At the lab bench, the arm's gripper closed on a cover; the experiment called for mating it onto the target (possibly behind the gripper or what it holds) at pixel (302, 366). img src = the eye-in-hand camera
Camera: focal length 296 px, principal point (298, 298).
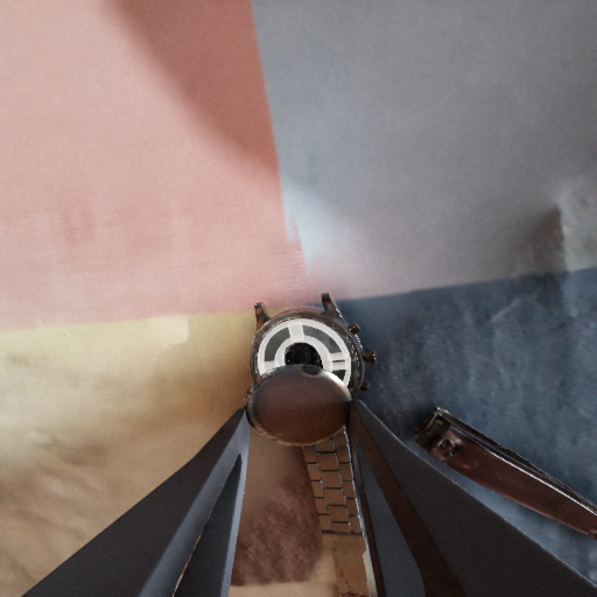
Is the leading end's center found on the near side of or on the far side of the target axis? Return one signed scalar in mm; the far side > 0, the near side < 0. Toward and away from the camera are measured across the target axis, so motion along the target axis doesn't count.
11.9

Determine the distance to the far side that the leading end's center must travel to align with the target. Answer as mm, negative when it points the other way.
-11.9

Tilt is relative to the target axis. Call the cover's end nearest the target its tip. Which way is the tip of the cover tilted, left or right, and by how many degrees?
Left, 16 degrees

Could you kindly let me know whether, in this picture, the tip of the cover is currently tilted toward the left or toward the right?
The tip is tilted toward the left.

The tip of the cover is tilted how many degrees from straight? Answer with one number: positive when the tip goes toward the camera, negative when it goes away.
+8°

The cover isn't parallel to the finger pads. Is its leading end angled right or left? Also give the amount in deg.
Hard to tell from this view: somewhere between 27 deg left and 13 deg right. A closer look or another angle would help.
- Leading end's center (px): (297, 405)
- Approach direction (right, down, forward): [0.21, -0.22, 0.95]
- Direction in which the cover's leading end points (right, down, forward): [0.00, -0.43, 0.90]
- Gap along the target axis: 6.4 mm
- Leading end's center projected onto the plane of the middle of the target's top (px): (301, 396)
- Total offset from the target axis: 12.5 mm
